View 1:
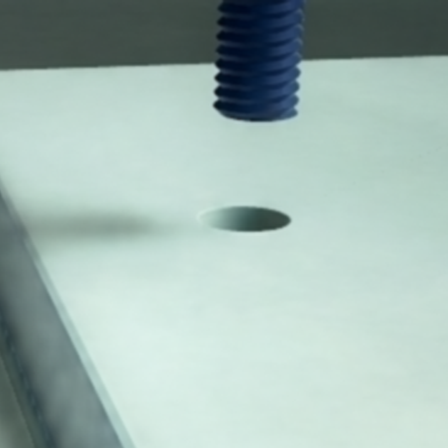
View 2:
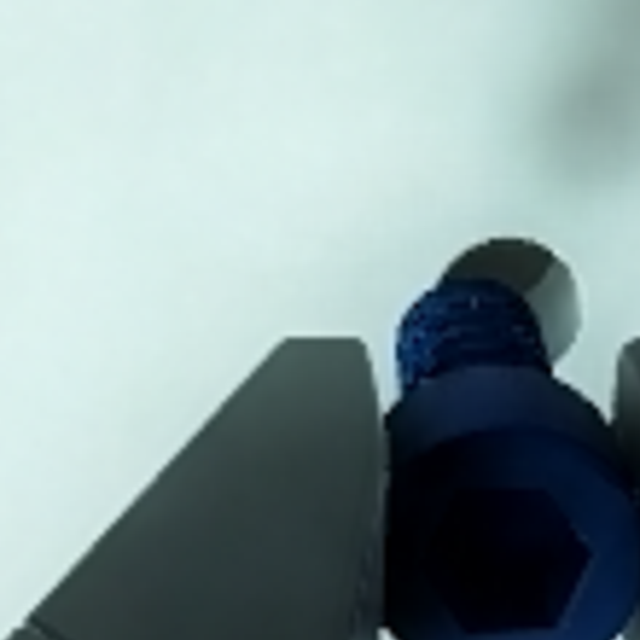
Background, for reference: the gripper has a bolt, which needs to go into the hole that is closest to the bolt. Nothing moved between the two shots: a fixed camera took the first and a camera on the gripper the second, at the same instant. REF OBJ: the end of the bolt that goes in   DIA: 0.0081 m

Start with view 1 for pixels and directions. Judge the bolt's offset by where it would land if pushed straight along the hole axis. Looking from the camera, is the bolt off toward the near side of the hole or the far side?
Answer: Near side
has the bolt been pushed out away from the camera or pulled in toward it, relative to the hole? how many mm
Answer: pulled in toward the camera, 3.9 mm
